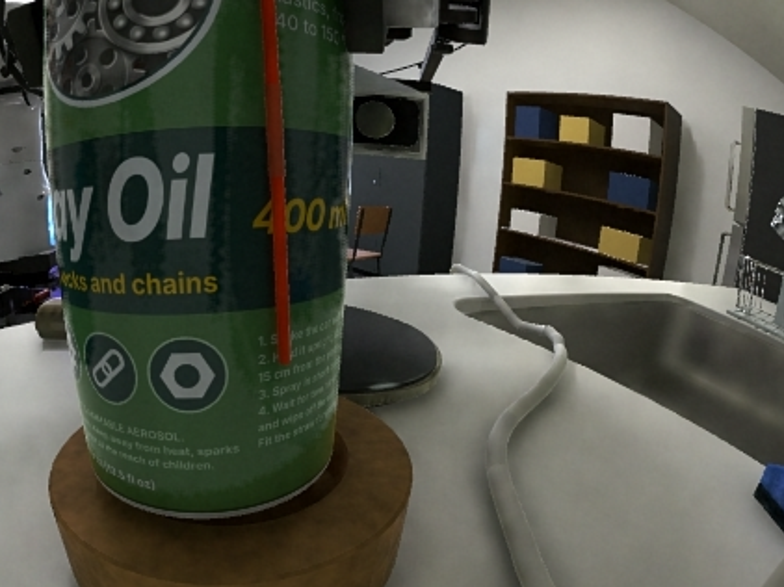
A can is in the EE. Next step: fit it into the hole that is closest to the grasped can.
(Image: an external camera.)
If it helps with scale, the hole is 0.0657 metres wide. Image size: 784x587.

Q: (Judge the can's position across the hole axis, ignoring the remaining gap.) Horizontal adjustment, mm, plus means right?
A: 5 mm

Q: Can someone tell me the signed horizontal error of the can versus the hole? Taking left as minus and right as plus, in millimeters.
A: -5 mm

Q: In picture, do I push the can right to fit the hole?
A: Yes

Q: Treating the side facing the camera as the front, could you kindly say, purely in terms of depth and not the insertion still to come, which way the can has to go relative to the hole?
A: Toward the back
